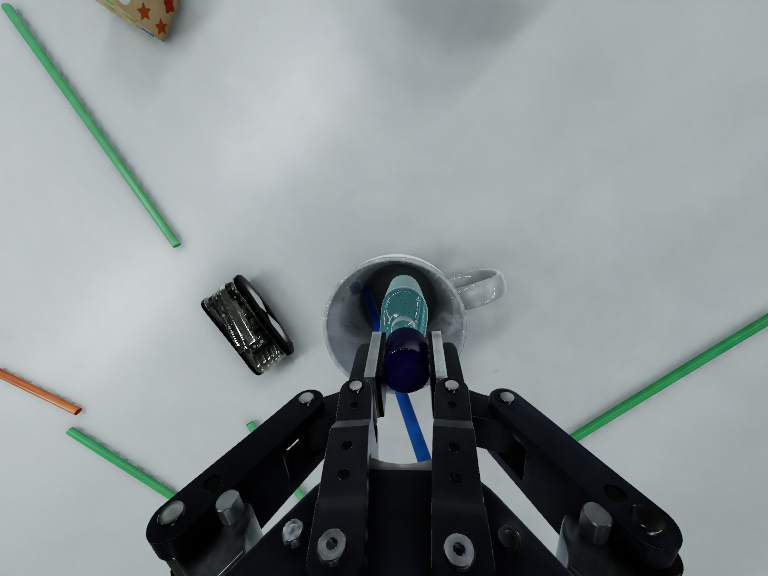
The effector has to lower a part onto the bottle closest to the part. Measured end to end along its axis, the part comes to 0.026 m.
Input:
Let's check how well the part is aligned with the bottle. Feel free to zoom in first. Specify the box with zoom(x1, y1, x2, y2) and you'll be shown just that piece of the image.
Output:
zoom(340, 290, 440, 390)
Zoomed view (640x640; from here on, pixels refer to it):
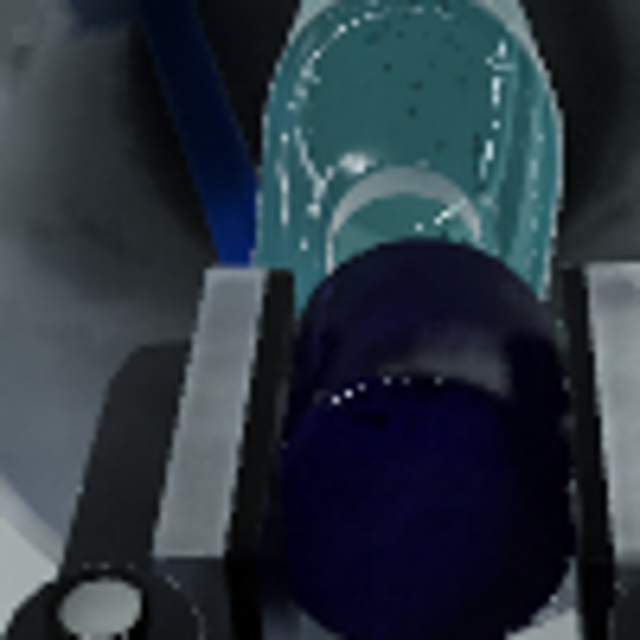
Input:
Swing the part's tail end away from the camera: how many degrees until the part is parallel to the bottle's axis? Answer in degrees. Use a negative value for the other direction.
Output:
-7
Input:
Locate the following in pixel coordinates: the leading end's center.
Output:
x=424, y=360
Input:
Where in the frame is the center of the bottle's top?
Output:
x=409, y=242
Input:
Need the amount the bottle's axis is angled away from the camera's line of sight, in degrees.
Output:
16 deg
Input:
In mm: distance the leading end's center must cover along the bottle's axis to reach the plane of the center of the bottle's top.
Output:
34 mm
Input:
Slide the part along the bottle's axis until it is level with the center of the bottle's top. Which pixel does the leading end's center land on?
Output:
x=425, y=248
